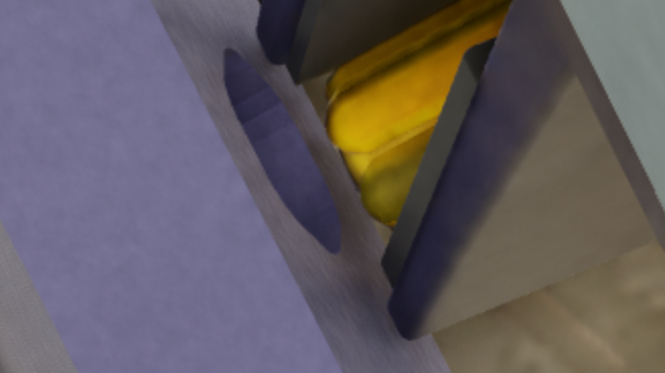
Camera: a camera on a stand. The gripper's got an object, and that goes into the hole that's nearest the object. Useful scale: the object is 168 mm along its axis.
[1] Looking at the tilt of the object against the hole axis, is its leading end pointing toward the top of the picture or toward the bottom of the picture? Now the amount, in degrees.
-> 0 deg
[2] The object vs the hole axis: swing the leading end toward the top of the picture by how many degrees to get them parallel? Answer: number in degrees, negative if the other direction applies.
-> 0
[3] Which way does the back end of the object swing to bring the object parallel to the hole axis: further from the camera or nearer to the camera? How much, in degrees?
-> 0 deg
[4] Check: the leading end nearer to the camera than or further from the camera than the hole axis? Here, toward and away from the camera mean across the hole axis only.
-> Further
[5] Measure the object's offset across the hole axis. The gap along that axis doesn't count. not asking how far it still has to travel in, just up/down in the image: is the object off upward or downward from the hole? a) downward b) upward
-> a
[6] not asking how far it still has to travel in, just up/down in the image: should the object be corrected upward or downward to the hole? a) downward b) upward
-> b
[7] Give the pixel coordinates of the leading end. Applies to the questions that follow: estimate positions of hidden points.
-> [359, 175]
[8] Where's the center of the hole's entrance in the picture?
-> [282, 151]
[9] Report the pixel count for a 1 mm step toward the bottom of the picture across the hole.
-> 11.9
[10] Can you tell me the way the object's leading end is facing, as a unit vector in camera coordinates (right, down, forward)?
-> [-0.84, 0.46, 0.29]
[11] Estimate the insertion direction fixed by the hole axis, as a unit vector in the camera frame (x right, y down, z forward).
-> [-0.84, 0.46, 0.29]
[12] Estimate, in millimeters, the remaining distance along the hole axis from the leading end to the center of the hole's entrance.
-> 3 mm
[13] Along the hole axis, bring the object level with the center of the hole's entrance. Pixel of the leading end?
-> [331, 190]
